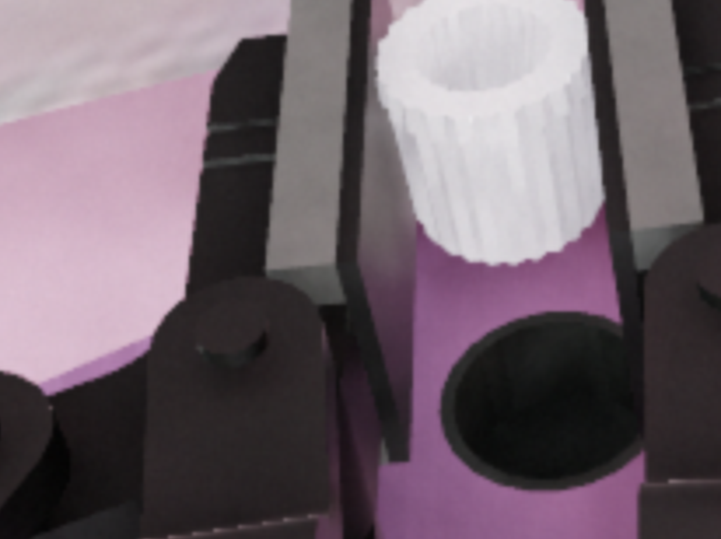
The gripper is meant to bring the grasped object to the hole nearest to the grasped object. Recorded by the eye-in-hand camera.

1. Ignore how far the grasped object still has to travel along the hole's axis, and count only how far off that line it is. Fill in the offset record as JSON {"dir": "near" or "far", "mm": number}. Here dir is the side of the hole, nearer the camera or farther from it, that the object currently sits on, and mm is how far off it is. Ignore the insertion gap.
{"dir": "far", "mm": 7.9}
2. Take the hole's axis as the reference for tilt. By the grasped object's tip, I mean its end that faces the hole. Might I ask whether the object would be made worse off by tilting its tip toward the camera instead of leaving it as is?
Yes
